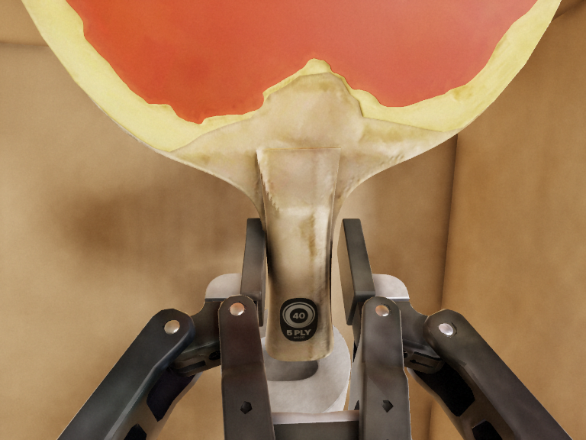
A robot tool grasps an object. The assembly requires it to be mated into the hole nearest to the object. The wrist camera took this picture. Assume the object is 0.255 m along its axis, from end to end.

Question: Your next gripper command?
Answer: Swing the object's back end 5° nearer to the camera, pivoting on its leading end. Move the object 7 mm to the left and 1 mm further from the camera. Then slide it straight in.

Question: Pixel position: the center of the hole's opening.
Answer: (285, 357)

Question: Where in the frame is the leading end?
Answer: (299, 341)

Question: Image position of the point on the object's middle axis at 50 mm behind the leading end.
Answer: (301, 261)

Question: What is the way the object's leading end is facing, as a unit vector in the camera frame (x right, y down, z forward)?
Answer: [-0.01, 0.83, 0.55]

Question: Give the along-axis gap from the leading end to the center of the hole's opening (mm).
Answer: 14 mm

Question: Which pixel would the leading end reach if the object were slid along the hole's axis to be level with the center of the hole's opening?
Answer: (299, 358)

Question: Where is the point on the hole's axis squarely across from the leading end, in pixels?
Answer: (285, 340)
